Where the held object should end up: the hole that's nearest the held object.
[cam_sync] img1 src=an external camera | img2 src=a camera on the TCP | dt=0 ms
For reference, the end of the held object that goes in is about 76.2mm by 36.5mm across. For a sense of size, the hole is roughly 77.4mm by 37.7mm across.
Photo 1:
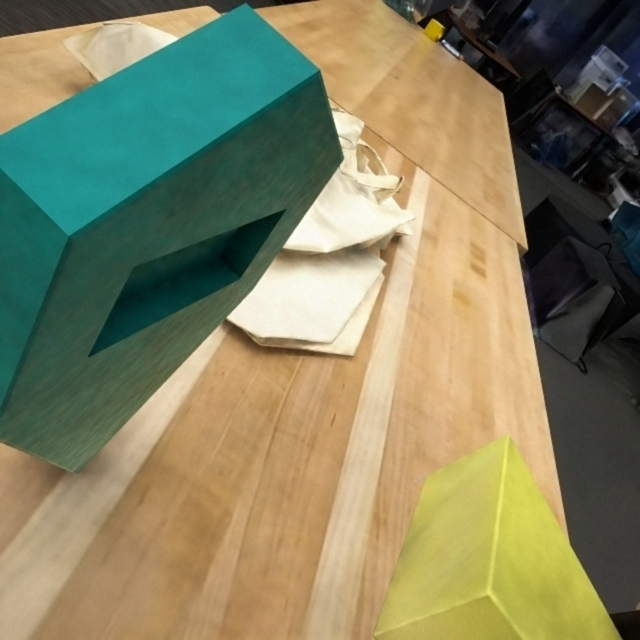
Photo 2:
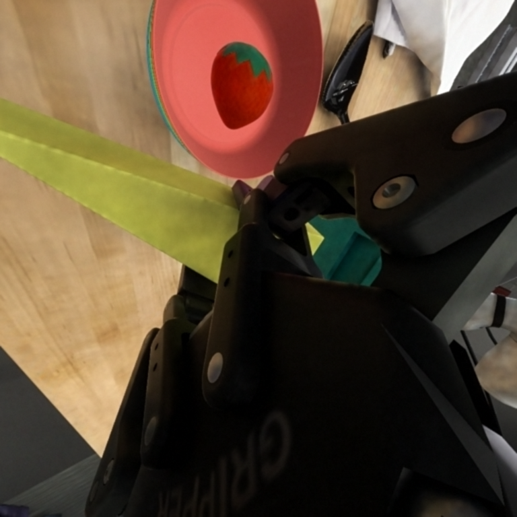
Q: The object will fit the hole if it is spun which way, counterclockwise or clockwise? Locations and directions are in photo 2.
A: counterclockwise
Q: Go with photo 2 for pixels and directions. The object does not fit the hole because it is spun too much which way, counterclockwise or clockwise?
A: clockwise
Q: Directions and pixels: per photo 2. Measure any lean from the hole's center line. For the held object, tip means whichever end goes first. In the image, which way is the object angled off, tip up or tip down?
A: Tip down
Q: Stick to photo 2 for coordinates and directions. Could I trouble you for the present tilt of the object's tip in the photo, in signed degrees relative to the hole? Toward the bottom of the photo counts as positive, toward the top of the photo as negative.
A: +4°
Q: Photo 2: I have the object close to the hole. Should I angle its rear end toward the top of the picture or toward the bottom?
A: Bottom
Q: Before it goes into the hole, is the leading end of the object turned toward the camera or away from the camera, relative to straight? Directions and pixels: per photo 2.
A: toward
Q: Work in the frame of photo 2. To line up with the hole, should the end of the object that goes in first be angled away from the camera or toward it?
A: away
